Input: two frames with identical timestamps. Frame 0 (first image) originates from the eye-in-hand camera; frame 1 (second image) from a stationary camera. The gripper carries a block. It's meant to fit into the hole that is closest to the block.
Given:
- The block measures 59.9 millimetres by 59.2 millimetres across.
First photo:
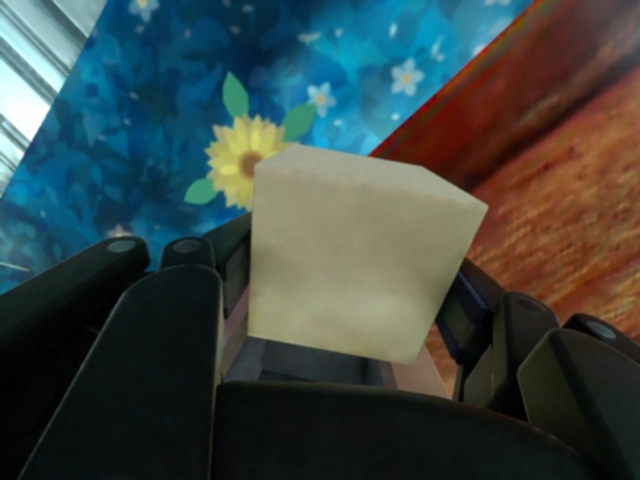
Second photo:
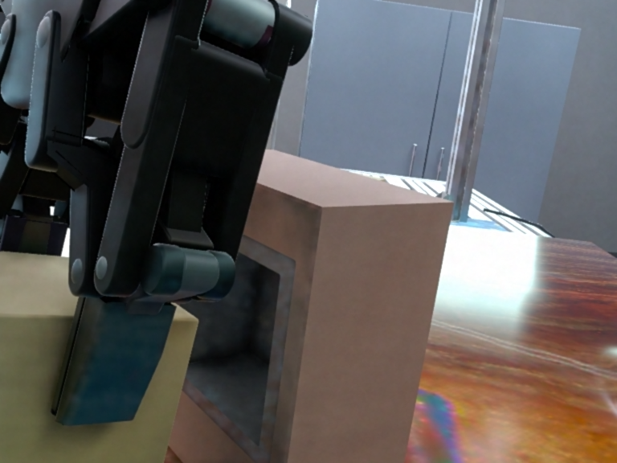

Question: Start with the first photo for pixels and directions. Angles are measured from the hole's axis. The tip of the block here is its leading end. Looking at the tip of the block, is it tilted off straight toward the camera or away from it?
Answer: Away

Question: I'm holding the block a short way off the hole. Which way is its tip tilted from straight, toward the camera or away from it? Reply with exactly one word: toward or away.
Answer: away

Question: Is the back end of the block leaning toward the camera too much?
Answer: Yes

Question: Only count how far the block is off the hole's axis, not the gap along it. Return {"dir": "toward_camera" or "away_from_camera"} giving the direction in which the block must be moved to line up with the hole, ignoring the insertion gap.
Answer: {"dir": "toward_camera"}

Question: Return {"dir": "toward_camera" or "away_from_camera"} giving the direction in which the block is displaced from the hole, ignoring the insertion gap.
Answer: {"dir": "away_from_camera"}

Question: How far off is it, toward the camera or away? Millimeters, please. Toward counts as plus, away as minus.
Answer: -11 mm
